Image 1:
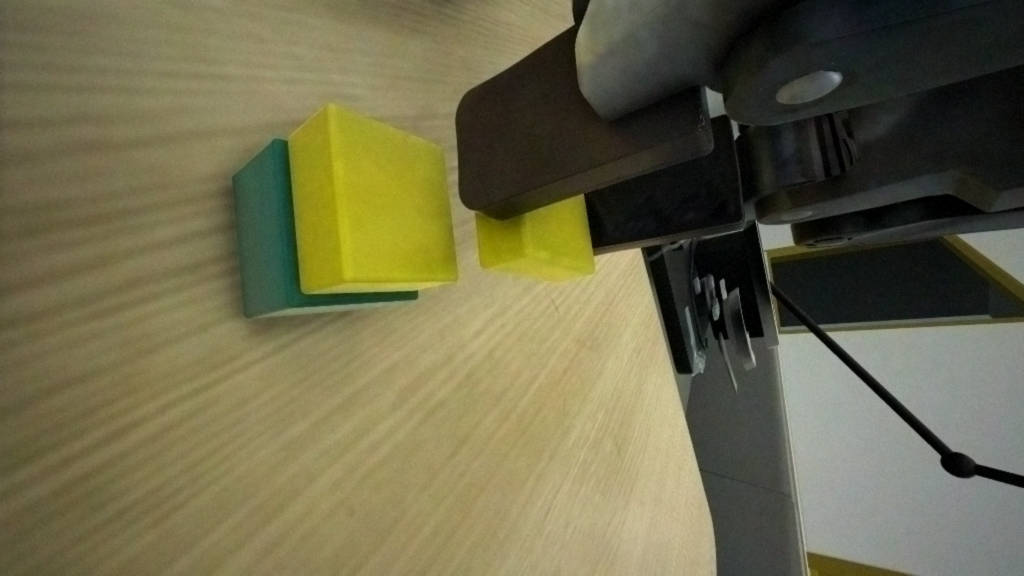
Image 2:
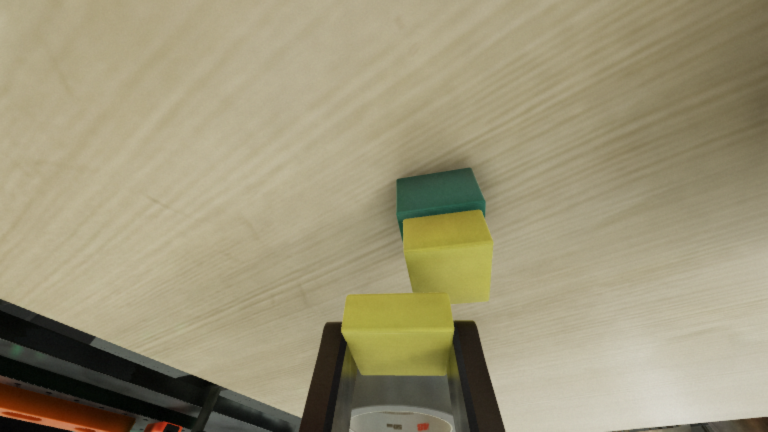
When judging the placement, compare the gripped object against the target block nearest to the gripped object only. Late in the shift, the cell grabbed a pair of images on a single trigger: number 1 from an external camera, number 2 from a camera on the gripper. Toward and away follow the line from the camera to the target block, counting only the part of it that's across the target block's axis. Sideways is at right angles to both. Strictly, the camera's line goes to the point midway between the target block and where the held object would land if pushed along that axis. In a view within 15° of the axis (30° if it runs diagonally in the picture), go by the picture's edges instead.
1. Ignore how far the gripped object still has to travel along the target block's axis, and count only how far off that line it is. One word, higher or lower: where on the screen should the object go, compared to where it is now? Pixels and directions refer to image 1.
higher
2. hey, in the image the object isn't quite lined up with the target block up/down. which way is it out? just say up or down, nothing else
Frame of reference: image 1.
down
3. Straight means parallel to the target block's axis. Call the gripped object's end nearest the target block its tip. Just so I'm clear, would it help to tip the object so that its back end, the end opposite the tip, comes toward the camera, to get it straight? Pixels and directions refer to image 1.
Yes
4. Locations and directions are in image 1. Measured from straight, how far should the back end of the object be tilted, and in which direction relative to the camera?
2°, toward the camera
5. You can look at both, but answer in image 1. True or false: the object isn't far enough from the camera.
False
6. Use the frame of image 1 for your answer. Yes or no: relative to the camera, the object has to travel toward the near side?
Yes
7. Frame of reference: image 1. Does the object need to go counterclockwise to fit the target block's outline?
Yes
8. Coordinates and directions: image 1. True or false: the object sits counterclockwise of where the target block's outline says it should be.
False.
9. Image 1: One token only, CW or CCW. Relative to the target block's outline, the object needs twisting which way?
CCW
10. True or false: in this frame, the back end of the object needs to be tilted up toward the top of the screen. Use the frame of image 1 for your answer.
False
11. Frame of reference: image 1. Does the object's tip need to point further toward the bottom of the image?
No
